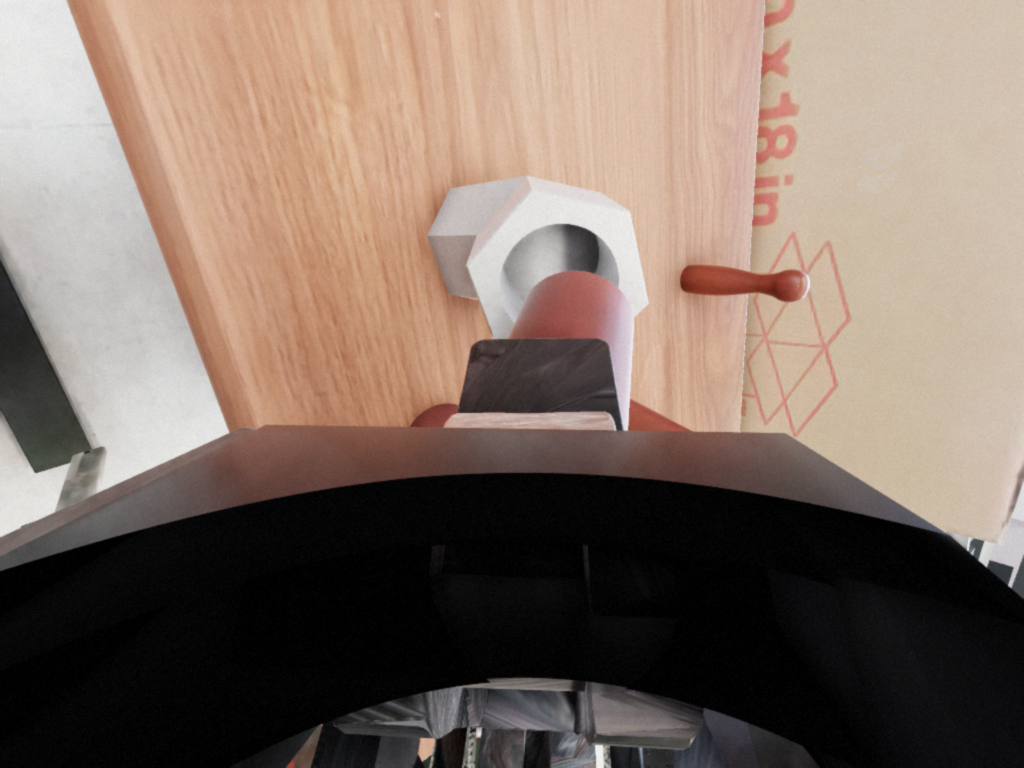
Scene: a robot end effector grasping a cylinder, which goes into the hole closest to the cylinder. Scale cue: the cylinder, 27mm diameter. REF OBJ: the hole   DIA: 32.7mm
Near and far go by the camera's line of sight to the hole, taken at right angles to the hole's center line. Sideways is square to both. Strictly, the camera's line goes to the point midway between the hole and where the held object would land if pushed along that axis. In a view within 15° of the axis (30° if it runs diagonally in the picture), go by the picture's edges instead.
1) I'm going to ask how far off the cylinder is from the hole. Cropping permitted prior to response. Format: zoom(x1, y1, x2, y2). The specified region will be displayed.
zoom(460, 190, 690, 420)
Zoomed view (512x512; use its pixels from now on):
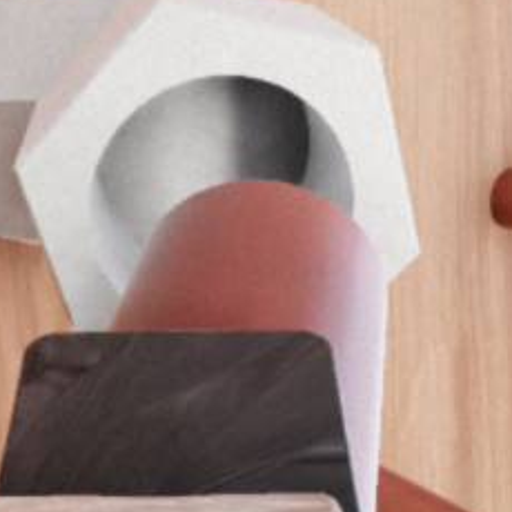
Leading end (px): (258,295)
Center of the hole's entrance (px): (220,212)
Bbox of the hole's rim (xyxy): [88, 74, 353, 335]
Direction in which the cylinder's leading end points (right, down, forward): [0.22, -0.60, 0.77]
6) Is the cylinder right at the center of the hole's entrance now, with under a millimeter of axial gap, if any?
No
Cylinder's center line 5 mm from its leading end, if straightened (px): (264,311)
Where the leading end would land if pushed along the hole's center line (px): (239,238)
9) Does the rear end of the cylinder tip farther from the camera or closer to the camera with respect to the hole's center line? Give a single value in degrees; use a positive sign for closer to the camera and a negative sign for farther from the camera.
-6
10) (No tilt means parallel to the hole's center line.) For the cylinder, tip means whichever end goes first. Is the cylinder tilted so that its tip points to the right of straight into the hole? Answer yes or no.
yes
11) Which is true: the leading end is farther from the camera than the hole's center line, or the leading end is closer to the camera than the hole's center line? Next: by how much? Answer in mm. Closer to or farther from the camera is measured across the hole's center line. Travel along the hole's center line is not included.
Farther, 4.0 mm
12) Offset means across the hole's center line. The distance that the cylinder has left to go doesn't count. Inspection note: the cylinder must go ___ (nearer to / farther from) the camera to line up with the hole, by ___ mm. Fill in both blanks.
Nearer to, 4.0 mm
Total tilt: 17°
